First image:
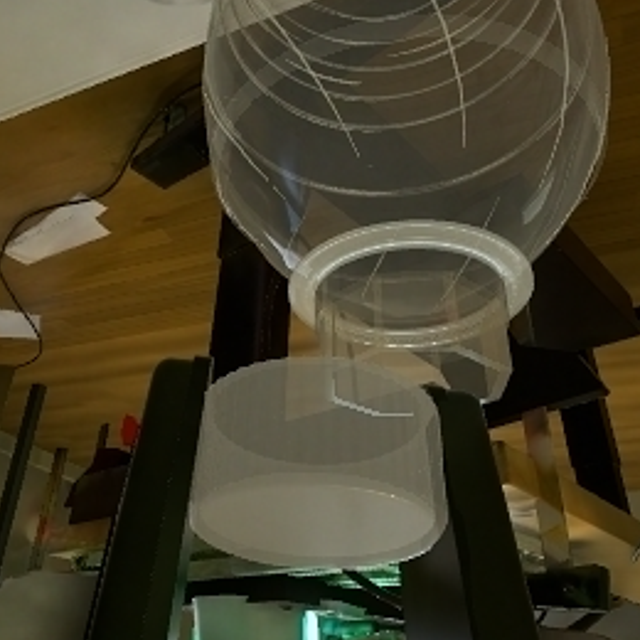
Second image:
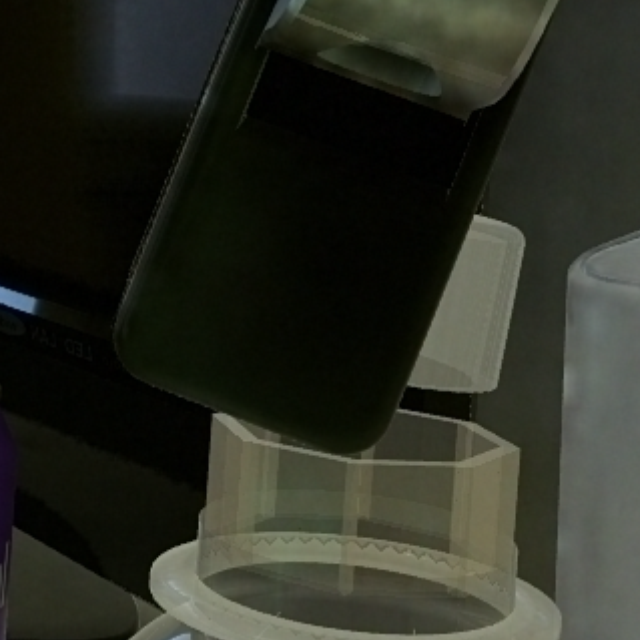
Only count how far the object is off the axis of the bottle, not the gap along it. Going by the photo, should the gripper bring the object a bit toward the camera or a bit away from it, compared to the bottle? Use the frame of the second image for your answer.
A bit toward the camera, 11.4 mm.
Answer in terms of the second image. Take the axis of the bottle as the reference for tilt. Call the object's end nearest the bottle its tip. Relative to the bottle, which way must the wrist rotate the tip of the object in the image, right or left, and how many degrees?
Right, 8 degrees
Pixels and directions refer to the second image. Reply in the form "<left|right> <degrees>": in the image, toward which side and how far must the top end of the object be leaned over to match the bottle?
left 8
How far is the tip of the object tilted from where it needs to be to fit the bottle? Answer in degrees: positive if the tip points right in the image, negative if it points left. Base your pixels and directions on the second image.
-8°
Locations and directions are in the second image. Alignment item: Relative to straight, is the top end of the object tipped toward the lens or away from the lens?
The top end is tipped 2° away from the lens.
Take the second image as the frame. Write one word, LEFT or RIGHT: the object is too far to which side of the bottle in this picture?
LEFT
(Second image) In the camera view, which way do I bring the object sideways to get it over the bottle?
To the right
